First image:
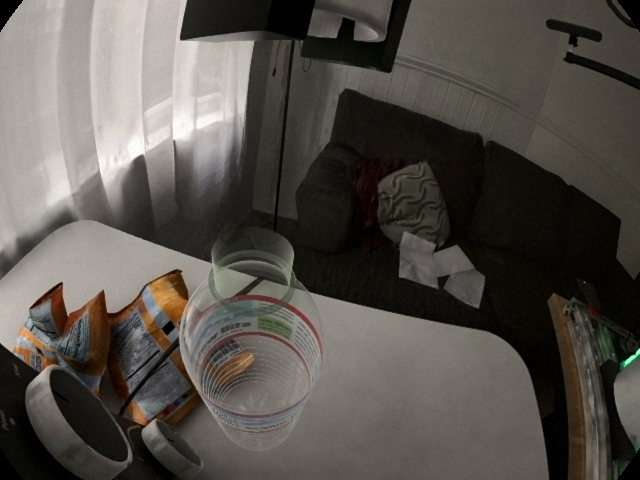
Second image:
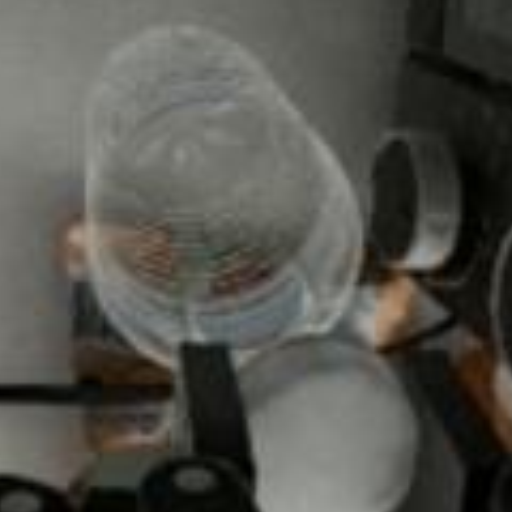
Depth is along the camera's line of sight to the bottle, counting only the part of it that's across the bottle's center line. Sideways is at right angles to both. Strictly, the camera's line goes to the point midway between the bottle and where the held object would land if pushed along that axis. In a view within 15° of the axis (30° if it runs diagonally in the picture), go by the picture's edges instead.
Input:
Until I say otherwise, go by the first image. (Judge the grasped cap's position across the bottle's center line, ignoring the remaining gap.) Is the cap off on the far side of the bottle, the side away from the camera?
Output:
No

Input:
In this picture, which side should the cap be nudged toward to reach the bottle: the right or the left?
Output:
It should be nudged toward the left.

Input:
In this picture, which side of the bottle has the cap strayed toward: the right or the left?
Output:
It has strayed toward the right.

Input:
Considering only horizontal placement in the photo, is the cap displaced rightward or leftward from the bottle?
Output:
It's displaced rightward.
